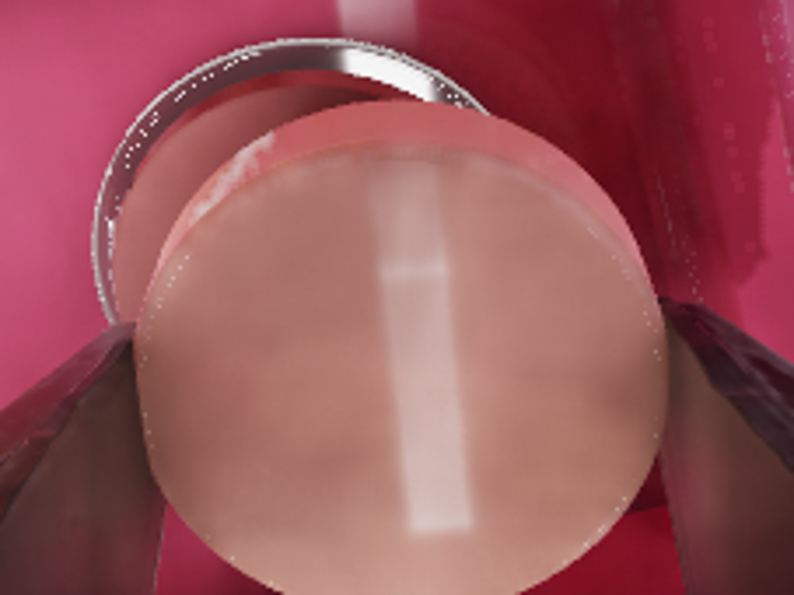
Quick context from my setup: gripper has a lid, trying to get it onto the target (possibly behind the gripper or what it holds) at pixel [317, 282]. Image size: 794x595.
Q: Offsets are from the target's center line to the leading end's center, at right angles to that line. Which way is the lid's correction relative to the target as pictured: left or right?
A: Left

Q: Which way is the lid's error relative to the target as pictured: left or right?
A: Right

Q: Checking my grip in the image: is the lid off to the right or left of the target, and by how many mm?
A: Right, 9.9 mm

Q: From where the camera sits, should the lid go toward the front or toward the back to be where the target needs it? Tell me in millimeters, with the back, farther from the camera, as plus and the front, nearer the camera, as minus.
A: -1.4 mm

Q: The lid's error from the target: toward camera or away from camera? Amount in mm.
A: Away from camera, 1.4 mm.
